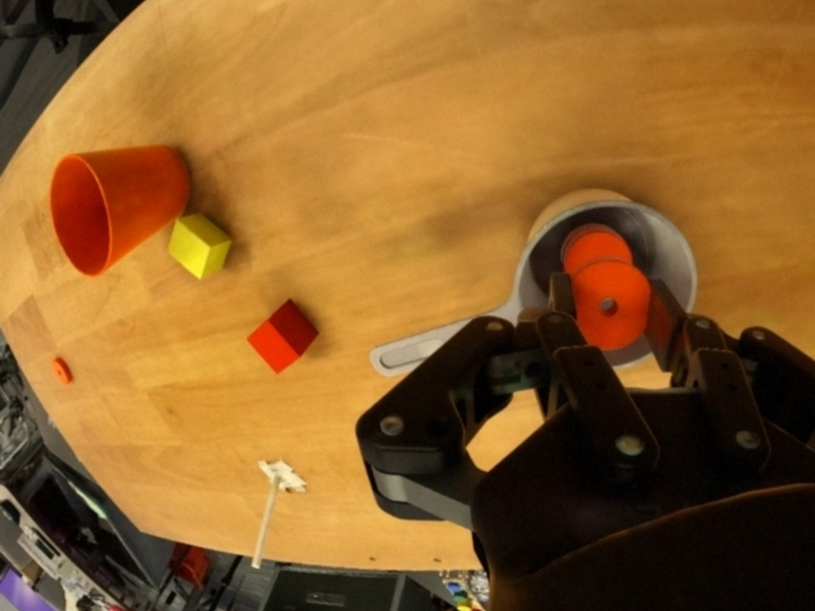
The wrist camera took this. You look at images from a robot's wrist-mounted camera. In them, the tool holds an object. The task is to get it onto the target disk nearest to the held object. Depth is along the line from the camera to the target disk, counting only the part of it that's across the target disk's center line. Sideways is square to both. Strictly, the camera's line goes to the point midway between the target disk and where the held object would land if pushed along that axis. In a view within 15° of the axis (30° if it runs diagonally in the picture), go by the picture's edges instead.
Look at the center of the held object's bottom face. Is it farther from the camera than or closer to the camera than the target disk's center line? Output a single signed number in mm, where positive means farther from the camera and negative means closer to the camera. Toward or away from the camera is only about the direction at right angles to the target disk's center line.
-6.9
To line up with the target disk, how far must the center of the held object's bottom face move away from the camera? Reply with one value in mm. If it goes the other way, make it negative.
6.9
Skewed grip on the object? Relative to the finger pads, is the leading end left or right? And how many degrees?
0°
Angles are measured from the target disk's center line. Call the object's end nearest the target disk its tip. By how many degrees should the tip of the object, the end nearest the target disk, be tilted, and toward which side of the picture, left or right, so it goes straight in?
5° to the right
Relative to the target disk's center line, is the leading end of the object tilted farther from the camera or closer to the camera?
farther
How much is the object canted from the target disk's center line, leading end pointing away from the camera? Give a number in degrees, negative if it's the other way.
10
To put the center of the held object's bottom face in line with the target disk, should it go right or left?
right
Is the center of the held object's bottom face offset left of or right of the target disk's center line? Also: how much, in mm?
left, 3.3 mm
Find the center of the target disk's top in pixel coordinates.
[599, 265]
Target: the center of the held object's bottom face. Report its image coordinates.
[605, 300]
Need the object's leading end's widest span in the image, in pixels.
89 px
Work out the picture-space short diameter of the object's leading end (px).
84 px
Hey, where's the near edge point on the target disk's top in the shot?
[586, 234]
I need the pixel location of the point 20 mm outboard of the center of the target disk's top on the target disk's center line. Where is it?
[605, 279]
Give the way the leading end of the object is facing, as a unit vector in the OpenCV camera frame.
[0.02, -0.28, 0.96]
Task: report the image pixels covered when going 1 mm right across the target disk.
1.9
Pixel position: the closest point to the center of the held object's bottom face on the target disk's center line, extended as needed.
[617, 311]
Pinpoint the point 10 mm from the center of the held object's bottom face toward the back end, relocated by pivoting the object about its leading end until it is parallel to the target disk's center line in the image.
[609, 311]
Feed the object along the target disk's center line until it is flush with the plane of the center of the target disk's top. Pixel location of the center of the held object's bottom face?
[588, 256]
